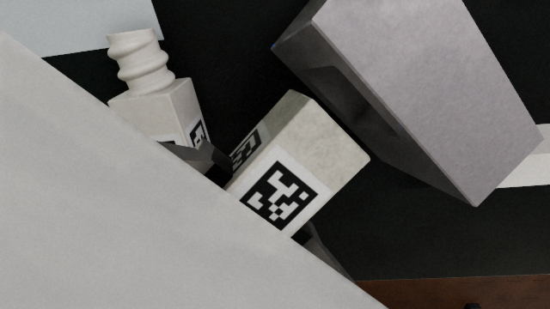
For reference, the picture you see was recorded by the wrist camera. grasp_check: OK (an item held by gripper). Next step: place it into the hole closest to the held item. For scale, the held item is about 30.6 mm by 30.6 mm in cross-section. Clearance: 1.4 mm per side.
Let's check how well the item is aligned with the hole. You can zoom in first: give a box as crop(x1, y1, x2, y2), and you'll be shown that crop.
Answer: crop(180, 0, 460, 280)
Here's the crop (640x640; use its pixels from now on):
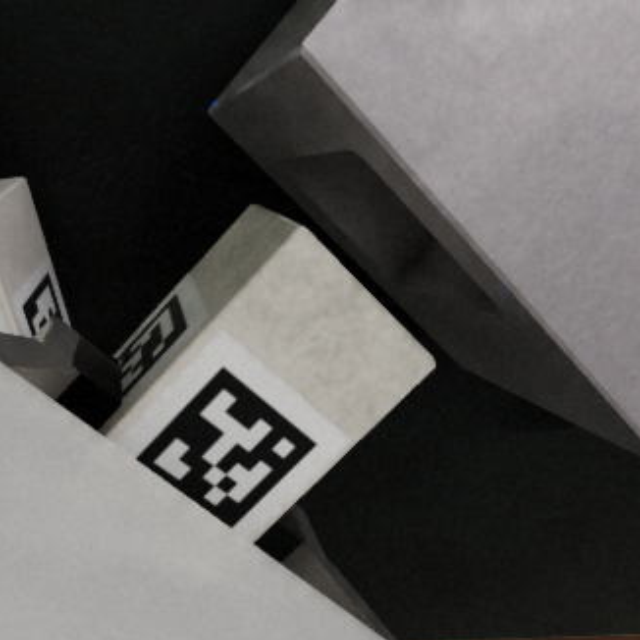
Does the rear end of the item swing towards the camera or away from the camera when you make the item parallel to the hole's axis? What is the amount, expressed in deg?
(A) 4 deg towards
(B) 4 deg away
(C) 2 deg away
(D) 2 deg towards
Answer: A
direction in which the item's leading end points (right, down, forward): [0.68, -0.72, -0.16]
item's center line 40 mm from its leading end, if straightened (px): (176, 458)
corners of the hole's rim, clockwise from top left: (273, 160), (354, 148), (510, 320), (392, 281)
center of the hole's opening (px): (378, 231)
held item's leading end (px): (337, 274)
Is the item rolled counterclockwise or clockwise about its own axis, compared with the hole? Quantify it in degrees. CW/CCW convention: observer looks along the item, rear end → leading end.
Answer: clockwise, 1 deg
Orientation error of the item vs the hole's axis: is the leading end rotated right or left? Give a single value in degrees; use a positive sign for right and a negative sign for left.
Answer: 3
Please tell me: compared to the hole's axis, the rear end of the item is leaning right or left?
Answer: left
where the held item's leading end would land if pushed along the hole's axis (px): (376, 230)
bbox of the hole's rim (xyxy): [273, 148, 510, 320]
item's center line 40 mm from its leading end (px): (172, 447)
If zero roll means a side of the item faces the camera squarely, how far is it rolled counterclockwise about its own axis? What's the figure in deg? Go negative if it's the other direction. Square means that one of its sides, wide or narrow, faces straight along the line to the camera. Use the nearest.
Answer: -24
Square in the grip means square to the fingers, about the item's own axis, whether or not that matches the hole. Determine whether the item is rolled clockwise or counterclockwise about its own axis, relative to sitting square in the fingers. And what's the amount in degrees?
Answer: clockwise, 1 deg
